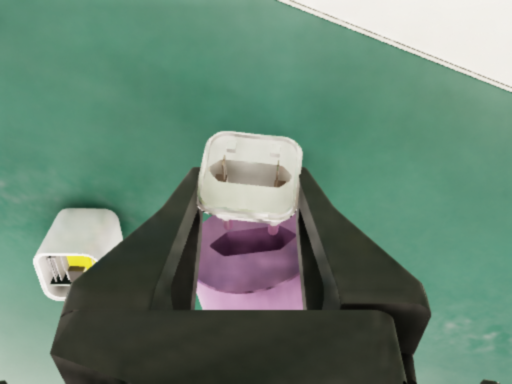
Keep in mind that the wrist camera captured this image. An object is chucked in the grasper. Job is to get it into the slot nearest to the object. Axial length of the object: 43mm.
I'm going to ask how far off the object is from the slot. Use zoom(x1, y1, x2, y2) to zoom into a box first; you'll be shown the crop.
zoom(150, 90, 370, 310)
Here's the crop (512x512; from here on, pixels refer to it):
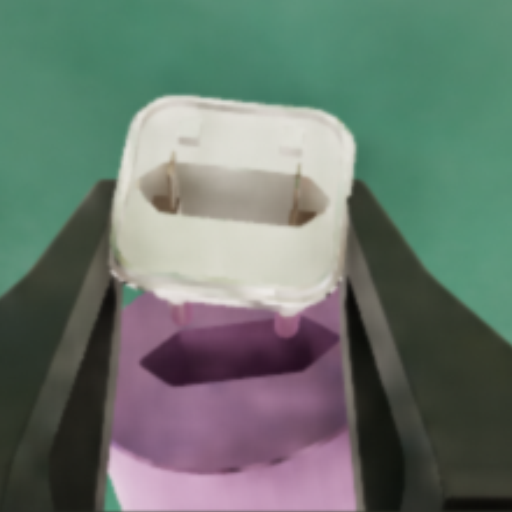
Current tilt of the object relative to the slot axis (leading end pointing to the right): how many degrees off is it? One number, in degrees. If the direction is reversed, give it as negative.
-6.4
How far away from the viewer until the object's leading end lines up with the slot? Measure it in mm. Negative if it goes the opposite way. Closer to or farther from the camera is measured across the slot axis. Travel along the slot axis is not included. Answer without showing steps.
-0.7
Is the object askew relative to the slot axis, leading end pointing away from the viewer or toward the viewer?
away
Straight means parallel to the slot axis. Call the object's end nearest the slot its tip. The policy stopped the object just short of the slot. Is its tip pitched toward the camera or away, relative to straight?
Its tip is pitched away from the camera.
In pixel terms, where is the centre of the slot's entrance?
(238, 350)
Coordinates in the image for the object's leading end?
(234, 326)
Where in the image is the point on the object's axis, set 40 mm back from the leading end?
(232, 193)
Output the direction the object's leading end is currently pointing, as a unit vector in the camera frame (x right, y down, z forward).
[0.00, 0.53, 0.85]
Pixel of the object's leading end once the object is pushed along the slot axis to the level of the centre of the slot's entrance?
(239, 347)
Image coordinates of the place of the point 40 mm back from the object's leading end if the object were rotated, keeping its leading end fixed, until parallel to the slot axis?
(183, 126)
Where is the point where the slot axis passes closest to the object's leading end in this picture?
(233, 329)
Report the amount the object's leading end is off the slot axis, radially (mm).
0.7 mm
